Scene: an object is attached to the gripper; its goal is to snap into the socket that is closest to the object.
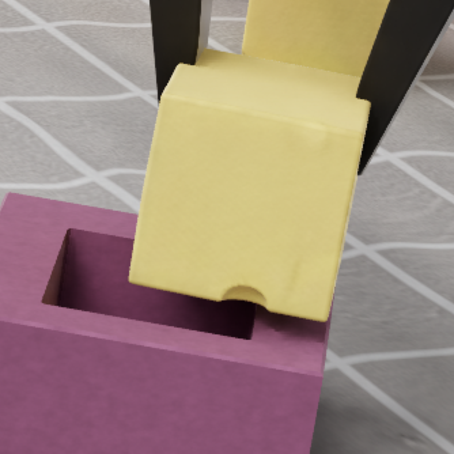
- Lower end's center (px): (238, 274)
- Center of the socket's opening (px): (156, 282)
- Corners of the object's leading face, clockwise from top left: (156, 227), (343, 264), (326, 324), (126, 284)
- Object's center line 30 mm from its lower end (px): (267, 110)
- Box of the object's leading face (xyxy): [126, 227, 343, 324]
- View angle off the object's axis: 72°
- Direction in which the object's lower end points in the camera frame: [-0.16, 0.94, 0.29]
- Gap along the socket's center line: 3.9 mm
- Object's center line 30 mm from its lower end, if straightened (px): (265, 113)
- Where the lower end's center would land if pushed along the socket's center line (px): (235, 294)
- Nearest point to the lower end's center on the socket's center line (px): (159, 261)
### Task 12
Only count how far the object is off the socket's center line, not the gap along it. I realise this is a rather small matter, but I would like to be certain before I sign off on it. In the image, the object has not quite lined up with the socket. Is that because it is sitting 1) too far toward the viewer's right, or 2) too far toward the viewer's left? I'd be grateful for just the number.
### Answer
1
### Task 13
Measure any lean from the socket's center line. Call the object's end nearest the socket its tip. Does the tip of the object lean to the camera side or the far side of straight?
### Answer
It leans to the camera side, by 4°.
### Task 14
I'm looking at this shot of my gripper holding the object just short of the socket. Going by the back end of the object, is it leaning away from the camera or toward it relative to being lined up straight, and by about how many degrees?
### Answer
Away from the camera, 4°
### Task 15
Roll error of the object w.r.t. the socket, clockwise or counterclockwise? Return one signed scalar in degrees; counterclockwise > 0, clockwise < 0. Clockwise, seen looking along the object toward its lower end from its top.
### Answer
-3
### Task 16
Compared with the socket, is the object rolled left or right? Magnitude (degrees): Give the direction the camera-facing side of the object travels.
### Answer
Left, 3°
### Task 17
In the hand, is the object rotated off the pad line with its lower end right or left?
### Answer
Right
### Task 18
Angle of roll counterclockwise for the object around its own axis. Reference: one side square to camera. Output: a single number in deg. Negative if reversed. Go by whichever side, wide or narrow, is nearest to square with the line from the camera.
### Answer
-4
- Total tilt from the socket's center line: 4°
